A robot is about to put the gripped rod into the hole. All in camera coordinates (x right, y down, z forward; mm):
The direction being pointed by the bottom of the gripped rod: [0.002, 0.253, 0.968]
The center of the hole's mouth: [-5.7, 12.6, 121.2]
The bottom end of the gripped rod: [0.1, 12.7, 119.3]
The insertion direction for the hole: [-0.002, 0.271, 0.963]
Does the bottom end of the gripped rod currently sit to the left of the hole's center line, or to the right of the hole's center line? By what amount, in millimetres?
right, 6 mm

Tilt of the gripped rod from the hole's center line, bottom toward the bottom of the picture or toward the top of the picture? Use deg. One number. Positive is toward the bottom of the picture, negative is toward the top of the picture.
-1

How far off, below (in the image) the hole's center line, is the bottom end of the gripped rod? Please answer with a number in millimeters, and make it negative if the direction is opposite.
1

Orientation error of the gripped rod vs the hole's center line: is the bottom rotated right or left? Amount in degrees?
0°
